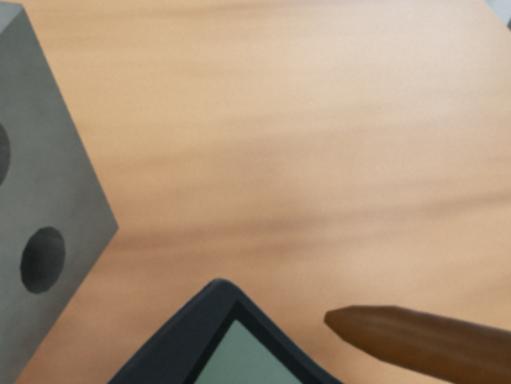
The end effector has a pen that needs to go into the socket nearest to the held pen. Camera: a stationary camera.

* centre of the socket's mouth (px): (43, 260)
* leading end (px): (325, 317)
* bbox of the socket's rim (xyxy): [20, 226, 65, 293]
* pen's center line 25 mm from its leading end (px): (485, 359)
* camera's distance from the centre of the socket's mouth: 14.2 cm
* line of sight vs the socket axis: 53 degrees
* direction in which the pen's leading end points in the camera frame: [-0.89, -0.27, 0.37]
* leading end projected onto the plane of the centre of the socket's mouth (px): (53, 239)
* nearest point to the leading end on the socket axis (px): (316, 343)

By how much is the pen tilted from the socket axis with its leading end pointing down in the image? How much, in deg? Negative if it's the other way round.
1

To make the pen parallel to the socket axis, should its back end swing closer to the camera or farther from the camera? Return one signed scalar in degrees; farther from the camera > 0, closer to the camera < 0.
0

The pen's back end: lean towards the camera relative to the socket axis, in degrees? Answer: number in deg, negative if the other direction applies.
0

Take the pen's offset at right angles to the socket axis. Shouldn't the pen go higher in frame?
No

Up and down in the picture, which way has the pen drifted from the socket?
Up
